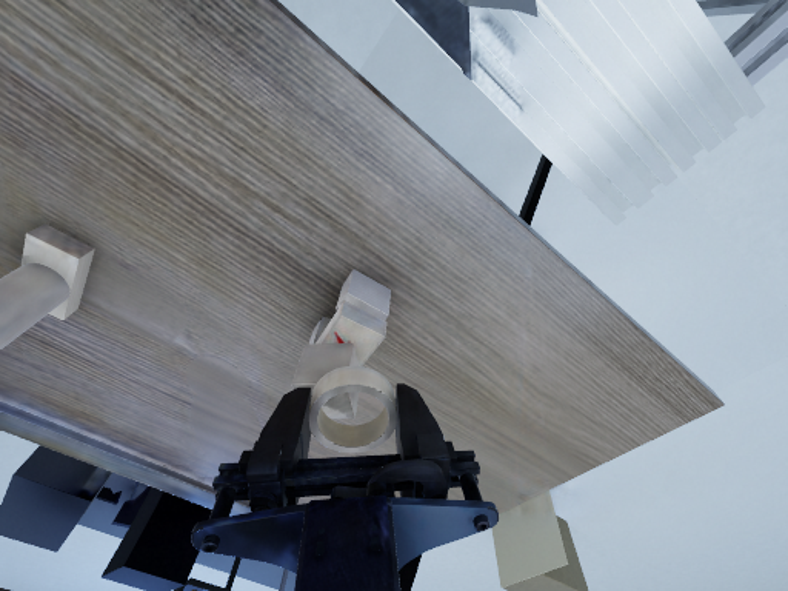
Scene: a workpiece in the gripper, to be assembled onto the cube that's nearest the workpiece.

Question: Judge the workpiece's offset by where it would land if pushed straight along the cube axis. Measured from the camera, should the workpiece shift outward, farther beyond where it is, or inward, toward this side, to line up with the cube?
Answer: Outward

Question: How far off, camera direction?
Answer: 12.7 mm too close to the camera.

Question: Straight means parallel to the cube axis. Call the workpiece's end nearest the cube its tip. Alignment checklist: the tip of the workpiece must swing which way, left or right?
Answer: right

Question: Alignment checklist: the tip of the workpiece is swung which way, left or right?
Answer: left

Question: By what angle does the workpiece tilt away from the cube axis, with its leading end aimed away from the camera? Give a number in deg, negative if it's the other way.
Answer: +12
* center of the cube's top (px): (324, 402)
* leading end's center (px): (353, 399)
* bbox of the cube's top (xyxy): [290, 383, 355, 420]
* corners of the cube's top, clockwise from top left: (290, 384), (347, 383), (355, 419), (302, 420)
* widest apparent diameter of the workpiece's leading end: 83 px
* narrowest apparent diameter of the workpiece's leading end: 66 px
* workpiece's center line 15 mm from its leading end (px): (353, 420)
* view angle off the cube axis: 51°
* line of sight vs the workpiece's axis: 38°
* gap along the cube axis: 5.2 mm
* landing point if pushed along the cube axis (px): (354, 392)
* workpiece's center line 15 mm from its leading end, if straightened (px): (349, 424)
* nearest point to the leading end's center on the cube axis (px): (322, 410)
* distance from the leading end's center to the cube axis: 19.3 mm
